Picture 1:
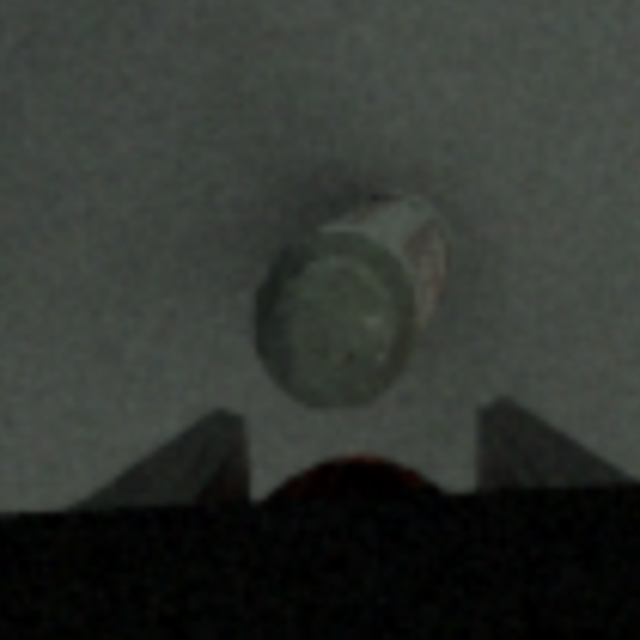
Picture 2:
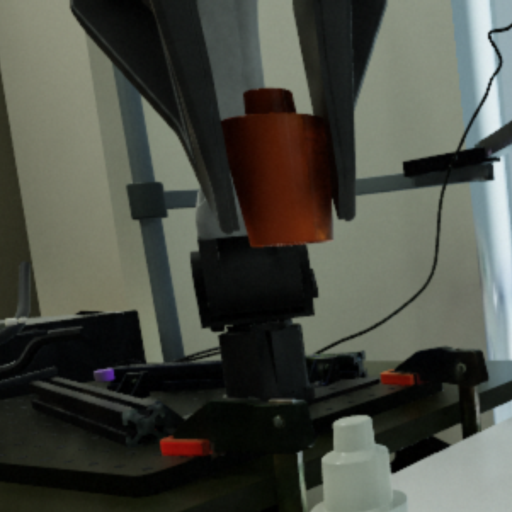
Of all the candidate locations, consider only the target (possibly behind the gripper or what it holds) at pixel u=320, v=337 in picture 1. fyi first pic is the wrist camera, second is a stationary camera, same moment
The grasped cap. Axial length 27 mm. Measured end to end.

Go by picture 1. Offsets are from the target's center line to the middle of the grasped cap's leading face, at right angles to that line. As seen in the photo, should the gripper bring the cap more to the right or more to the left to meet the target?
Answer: It should bring it more to the left.
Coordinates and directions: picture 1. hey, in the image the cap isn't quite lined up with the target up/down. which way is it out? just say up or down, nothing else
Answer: down
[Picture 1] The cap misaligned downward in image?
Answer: Yes
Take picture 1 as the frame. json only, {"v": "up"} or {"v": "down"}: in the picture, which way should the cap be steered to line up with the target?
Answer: {"v": "up"}
